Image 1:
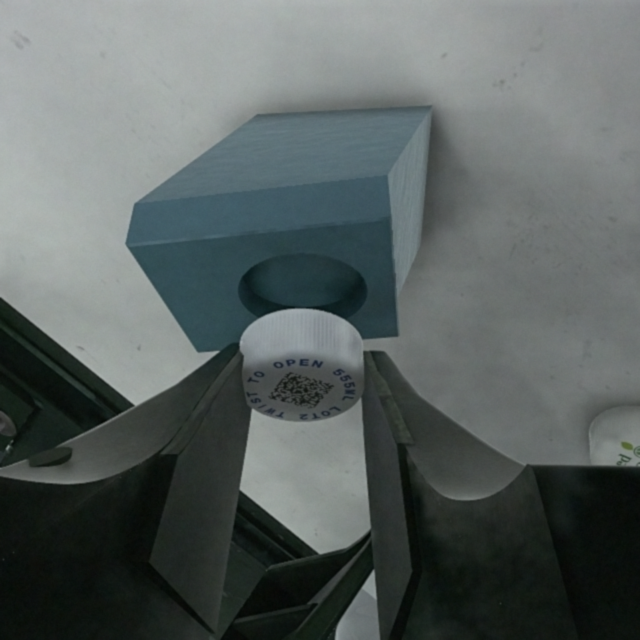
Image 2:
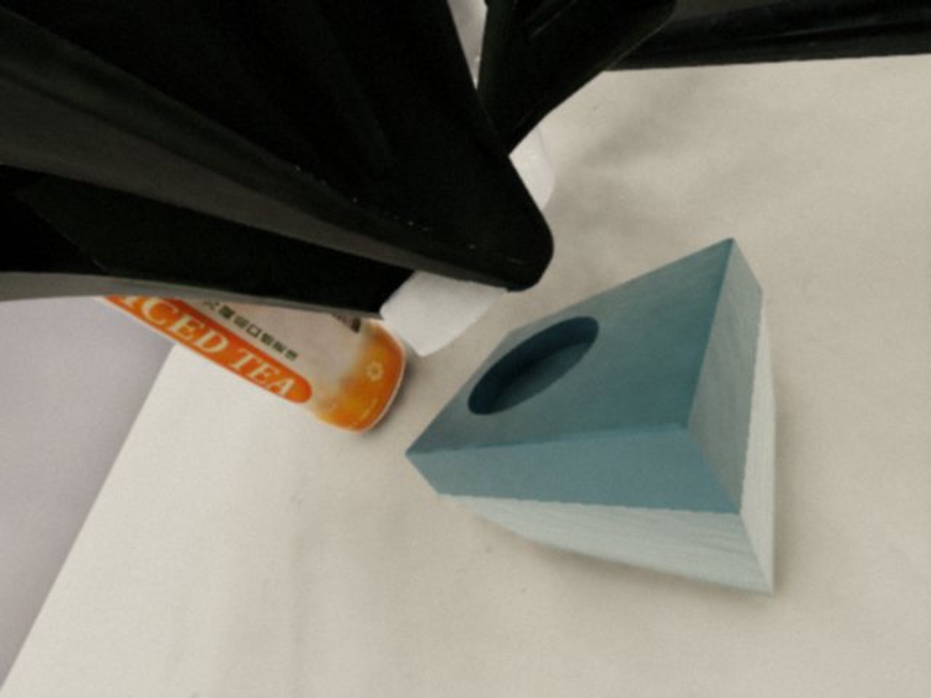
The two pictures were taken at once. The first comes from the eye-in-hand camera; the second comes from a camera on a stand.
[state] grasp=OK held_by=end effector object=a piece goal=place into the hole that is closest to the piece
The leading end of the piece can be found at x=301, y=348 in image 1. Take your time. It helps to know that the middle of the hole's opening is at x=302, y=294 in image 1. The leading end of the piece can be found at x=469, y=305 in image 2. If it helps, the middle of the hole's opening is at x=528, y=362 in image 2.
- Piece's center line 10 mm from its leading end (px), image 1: x=301, y=382
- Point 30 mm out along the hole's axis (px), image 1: x=301, y=396
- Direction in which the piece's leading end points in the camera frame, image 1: [0.00, -0.76, 0.64]
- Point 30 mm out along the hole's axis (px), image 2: x=450, y=253
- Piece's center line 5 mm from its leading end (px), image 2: x=454, y=287
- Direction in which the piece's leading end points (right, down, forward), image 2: [0.67, 0.69, 0.26]
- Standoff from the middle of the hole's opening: 19 mm
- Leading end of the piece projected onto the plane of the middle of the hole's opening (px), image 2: x=519, y=373
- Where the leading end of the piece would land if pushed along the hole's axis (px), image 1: x=302, y=285
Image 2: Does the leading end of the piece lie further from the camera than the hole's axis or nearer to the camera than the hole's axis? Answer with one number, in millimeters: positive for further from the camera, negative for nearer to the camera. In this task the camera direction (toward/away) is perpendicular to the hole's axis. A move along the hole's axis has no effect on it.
-2
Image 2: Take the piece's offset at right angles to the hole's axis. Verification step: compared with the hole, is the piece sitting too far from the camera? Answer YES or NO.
NO
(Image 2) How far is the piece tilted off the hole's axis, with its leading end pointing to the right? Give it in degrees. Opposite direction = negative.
6
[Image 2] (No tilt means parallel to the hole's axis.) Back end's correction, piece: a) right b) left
a
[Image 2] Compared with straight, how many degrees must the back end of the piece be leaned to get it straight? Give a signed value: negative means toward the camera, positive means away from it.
+5°
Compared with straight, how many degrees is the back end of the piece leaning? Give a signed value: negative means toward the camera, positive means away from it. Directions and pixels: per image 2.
-5°
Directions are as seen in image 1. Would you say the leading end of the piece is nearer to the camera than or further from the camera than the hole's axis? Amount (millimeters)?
Nearer, 4 mm
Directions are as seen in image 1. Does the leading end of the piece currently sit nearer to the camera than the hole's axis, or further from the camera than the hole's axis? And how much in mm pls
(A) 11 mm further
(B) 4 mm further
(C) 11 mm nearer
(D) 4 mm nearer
D
